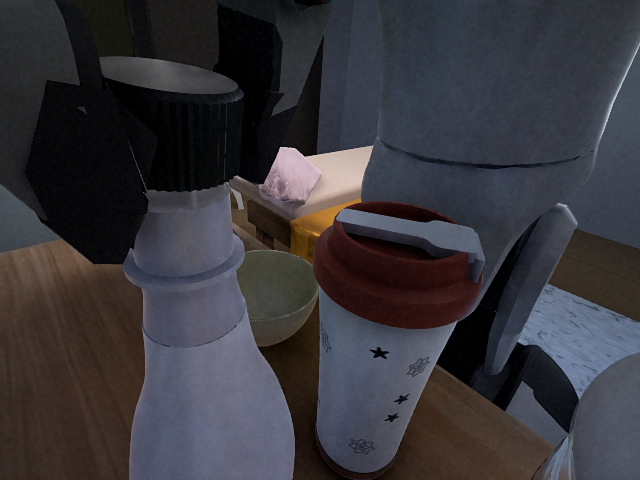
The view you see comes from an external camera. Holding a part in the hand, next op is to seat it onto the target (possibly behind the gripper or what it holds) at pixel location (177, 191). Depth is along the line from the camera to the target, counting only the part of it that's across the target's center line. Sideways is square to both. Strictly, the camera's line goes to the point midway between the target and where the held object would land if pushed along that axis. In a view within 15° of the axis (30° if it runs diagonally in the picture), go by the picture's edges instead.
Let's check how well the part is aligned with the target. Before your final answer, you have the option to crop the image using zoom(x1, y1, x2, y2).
zoom(20, 50, 260, 290)
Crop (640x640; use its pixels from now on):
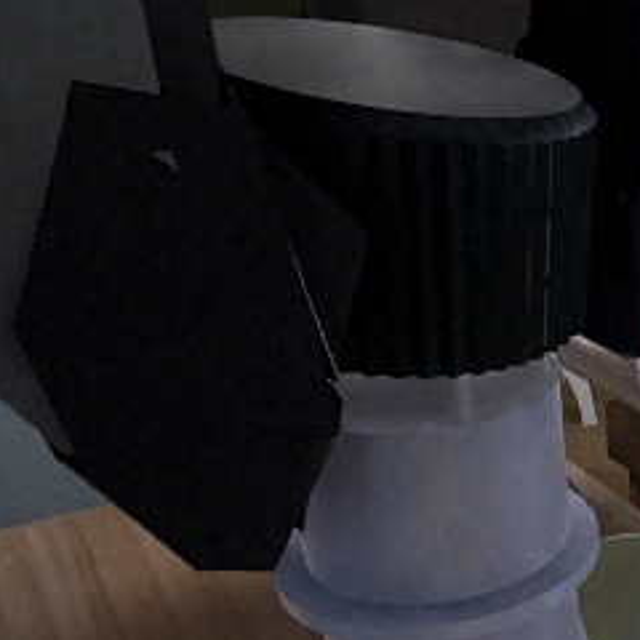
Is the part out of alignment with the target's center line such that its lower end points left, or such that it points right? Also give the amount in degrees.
5° left
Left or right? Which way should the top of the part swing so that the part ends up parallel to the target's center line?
Left
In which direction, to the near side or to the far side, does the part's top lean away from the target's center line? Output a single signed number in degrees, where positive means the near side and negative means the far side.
+9
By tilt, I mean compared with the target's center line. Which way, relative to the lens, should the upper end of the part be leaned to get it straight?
Away from the lens
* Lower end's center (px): [409, 296]
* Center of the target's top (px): [419, 377]
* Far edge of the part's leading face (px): [401, 233]
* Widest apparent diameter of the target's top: 293 px
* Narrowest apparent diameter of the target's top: 95 px
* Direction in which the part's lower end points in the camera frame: [-0.21, 0.80, 0.56]
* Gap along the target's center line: 8.0 mm
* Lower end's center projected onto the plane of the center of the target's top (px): [422, 378]
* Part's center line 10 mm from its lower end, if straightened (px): [391, 181]
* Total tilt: 10°
